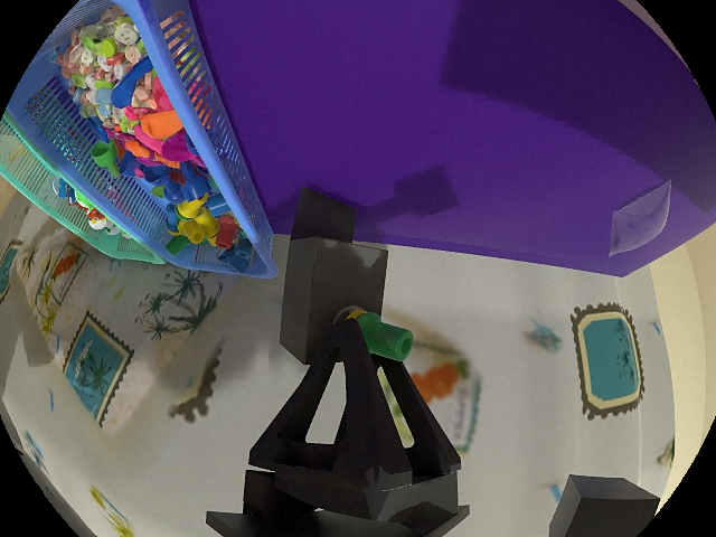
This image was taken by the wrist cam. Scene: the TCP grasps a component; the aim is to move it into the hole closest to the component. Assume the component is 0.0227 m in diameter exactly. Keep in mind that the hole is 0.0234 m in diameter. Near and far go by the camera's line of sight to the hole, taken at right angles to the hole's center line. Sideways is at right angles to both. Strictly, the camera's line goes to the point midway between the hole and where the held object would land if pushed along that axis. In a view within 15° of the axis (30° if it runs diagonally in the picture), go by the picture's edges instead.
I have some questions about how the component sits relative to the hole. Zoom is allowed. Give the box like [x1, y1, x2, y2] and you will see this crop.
[270, 240, 420, 390]
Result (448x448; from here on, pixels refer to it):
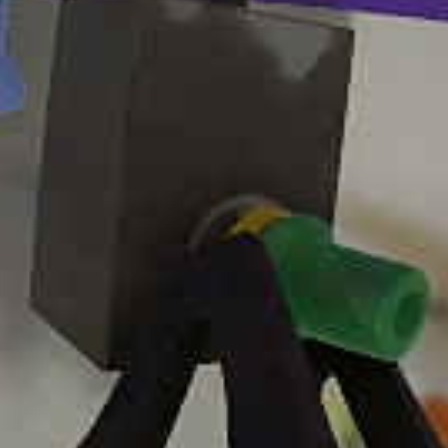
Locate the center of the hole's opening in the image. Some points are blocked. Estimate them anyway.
(244, 262)
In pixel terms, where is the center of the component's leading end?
(255, 268)
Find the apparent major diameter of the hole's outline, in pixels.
120
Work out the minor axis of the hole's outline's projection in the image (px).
97
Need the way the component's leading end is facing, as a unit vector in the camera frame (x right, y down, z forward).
[-0.75, -0.10, 0.65]
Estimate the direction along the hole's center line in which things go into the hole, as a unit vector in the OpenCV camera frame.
[-0.57, -0.04, 0.82]
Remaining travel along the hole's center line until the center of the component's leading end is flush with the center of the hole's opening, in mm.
11.8 mm
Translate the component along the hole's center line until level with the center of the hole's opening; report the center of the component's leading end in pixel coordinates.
(220, 254)
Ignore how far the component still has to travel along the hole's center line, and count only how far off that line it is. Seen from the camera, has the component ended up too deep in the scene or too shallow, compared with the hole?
Too shallow
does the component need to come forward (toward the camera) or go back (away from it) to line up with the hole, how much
back, 6.0 mm
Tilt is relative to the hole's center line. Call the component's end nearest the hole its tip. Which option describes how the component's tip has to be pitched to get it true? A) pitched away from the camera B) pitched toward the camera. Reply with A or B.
A
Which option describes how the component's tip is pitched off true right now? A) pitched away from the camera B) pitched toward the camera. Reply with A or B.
B
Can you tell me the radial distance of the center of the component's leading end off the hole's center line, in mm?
6.0
